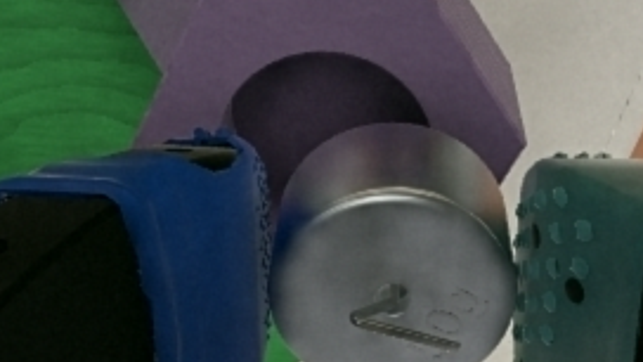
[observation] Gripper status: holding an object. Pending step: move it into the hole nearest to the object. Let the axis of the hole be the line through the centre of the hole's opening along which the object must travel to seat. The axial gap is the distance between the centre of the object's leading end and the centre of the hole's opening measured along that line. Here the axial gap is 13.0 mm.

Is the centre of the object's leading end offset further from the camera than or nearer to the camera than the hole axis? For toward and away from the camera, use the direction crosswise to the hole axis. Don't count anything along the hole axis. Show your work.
Leading end at (392, 221), hole at (325, 152)
Gap along the axis ≈ 13.0 mm
Pushed straight in, it lands at (394, 168)
Its miss has a component of 9.8 px further from the camera
Scale that way ≈ 7.6 px/mm
Offset = 9.8 / 7.6 = 1.3 mm
So: further
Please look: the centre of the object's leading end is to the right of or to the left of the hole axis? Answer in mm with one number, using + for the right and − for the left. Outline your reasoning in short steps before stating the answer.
Leading end at (392, 221), hole at (325, 152)
Gap along the axis ≈ 13.0 mm
Pushed straight in, it lands at (394, 168)
Its miss has a component of 69.3 px to the right
Scale that way ≈ 8.48 px/mm
Offset = 69.3 / 8.48 = 8.2 mm
So: 8.2
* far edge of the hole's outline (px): (319, 245)
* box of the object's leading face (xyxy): [279, 119, 506, 314]
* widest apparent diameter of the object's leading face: 226 px
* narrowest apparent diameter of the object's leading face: 194 px
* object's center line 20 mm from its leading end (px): (392, 331)
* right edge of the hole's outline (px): (433, 161)
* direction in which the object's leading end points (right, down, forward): [-0.02, -0.49, 0.87]
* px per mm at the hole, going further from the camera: 7.6
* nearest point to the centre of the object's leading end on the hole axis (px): (318, 205)
